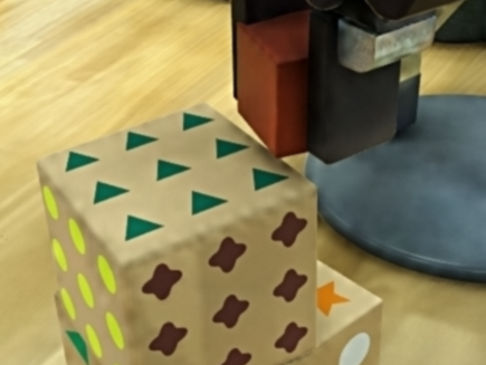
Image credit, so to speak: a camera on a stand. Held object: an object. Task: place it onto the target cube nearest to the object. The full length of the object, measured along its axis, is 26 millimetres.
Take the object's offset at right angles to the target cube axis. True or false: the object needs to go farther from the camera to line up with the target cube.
False
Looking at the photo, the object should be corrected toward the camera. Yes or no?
Yes
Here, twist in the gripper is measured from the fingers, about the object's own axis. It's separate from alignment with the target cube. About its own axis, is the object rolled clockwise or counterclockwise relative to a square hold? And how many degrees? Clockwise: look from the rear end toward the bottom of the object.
12° clockwise
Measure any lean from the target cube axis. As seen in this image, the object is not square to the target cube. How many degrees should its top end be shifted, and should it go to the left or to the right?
2 degrees, to the left
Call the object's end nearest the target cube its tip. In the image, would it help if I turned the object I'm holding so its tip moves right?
Yes
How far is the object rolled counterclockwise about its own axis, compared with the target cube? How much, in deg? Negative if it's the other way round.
-11
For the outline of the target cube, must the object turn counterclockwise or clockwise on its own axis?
Counterclockwise
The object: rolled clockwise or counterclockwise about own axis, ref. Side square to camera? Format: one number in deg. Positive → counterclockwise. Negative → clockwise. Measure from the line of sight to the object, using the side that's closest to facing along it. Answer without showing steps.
26
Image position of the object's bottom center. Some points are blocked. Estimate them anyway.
(301, 125)
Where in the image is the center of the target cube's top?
(169, 169)
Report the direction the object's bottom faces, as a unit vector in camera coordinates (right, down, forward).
[0.07, 0.87, 0.49]
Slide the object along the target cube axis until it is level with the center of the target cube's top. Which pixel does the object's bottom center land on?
(301, 148)
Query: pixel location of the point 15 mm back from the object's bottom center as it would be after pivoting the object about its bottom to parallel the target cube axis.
(300, 72)
